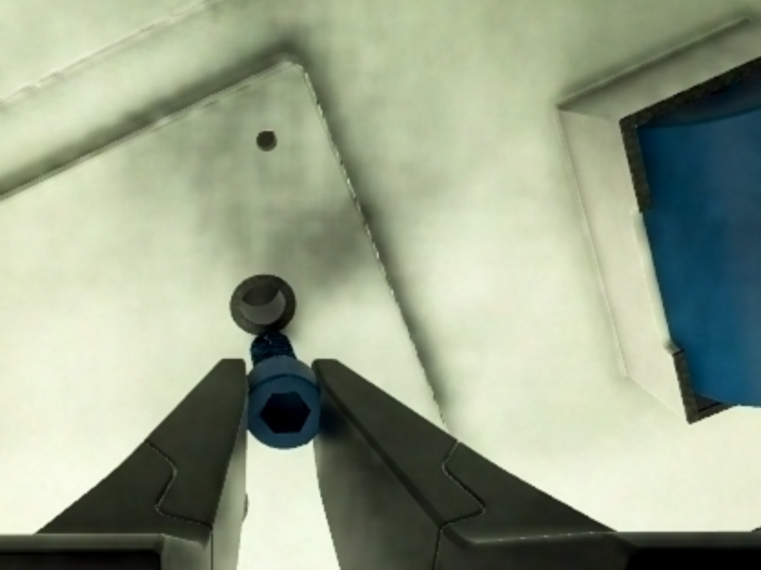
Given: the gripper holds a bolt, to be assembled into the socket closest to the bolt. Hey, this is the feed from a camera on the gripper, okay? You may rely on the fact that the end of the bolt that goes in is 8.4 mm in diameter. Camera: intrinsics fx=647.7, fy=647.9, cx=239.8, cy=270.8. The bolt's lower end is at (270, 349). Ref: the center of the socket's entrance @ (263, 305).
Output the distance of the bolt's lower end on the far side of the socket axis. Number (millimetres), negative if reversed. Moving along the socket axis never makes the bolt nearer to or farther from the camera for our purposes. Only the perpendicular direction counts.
8.6
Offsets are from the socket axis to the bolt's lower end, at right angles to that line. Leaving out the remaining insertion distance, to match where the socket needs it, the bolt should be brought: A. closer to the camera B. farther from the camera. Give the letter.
A
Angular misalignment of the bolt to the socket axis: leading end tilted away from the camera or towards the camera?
Away
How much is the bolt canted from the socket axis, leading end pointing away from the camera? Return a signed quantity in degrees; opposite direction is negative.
8
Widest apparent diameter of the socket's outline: 45 px
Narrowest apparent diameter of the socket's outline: 41 px
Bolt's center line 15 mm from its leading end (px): (276, 378)
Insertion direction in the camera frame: [-0.08, -0.34, 0.94]
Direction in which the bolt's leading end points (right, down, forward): [-0.02, -0.21, 0.98]
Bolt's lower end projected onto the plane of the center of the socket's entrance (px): (269, 344)
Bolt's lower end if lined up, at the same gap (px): (264, 310)
